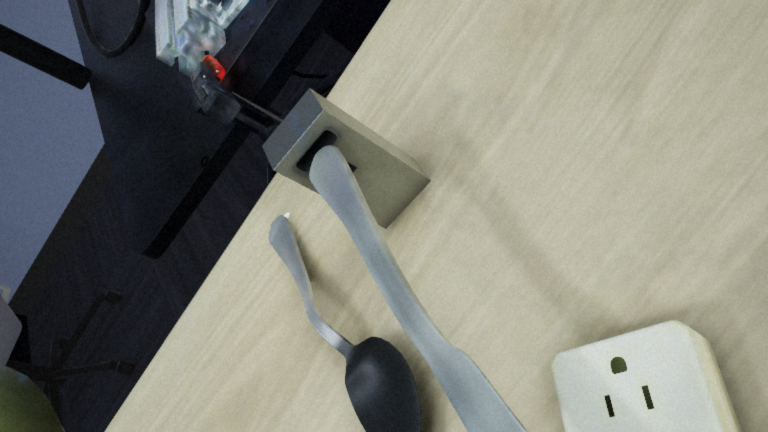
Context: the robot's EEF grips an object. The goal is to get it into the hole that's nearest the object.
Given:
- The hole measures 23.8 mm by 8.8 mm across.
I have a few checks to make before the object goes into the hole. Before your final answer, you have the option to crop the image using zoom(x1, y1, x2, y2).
zoom(250, 120, 440, 310)
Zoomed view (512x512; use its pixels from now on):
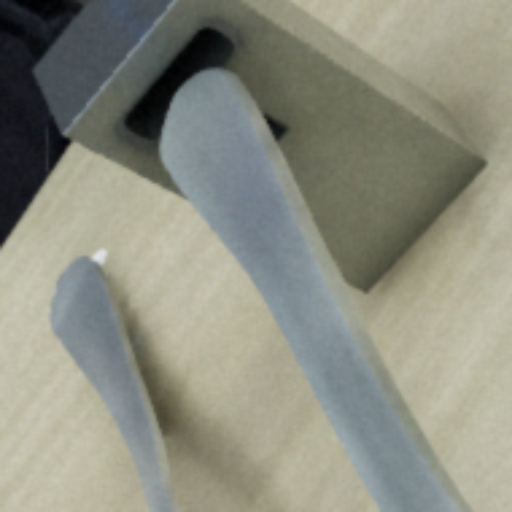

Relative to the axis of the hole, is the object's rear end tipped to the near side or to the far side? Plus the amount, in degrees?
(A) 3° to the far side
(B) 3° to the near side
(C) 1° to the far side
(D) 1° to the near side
A

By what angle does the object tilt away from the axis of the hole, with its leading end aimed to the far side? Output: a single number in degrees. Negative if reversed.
-3
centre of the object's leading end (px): (184, 92)

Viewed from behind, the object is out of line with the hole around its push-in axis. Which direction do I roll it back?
Clockwise

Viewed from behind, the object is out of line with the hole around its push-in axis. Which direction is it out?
Counterclockwise
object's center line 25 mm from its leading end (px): (236, 180)
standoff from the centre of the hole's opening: 3.2 mm

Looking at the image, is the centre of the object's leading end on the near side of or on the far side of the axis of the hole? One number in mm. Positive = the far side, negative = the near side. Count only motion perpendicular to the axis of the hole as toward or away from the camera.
-0.6
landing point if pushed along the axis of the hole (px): (178, 82)
